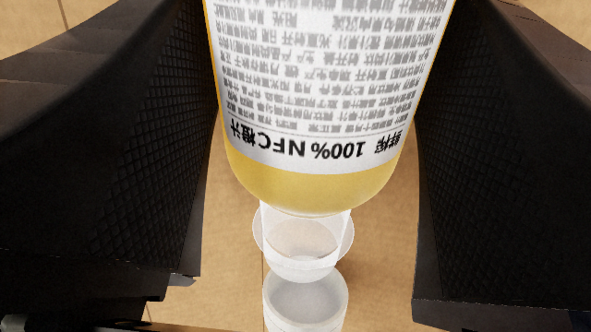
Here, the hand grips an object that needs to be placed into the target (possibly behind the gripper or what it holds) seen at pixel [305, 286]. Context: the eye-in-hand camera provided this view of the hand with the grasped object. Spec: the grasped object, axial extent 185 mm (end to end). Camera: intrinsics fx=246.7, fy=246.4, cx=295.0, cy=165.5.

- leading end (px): [301, 246]
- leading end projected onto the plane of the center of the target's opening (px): [299, 275]
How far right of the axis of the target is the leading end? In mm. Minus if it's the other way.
-3.5
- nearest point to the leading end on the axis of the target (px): [308, 256]
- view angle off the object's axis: 35 degrees
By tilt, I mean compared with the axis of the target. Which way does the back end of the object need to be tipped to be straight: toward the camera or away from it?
The back end needs to be tipped away from the camera.
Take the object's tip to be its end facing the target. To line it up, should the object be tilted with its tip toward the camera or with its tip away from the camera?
Tilt it 14° with its tip toward the camera.
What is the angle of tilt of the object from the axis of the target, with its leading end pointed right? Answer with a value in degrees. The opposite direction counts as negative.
-1
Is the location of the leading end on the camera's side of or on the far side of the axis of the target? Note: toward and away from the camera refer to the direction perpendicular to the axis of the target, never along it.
far side
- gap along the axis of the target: 17.9 mm
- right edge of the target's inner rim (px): [344, 290]
